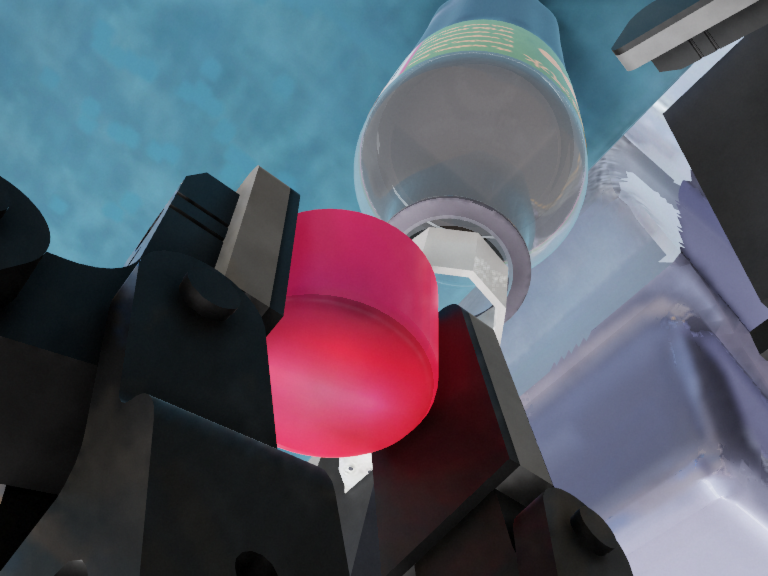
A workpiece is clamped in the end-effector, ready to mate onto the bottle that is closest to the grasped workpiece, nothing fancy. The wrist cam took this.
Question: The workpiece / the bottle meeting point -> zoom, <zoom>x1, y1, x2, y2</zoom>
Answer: <zoom>110, 0, 570, 460</zoom>
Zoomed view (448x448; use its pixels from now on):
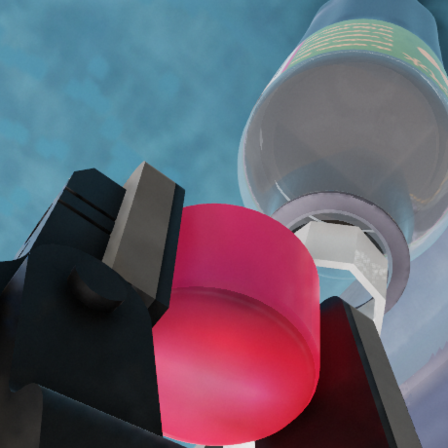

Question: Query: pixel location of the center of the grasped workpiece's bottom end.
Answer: [221, 288]

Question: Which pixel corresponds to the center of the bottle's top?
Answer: [321, 314]

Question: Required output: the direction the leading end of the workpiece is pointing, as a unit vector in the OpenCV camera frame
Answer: [0.06, -0.60, 0.80]

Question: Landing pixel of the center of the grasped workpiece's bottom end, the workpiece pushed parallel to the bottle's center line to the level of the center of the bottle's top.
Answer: [249, 224]

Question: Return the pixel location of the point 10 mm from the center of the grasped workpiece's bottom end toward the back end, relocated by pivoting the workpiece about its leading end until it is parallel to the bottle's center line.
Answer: [205, 323]

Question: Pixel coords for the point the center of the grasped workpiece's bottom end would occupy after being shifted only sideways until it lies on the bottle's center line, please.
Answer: [306, 389]

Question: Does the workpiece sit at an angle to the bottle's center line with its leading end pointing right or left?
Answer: Left

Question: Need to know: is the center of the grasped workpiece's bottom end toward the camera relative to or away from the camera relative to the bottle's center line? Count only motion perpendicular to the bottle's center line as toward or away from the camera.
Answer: Toward

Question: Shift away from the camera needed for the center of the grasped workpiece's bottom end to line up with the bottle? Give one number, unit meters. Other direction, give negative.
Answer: 0.0137

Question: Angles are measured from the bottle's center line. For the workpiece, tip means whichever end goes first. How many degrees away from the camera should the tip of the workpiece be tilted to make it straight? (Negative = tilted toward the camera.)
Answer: 6°

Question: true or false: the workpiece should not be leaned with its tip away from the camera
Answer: false
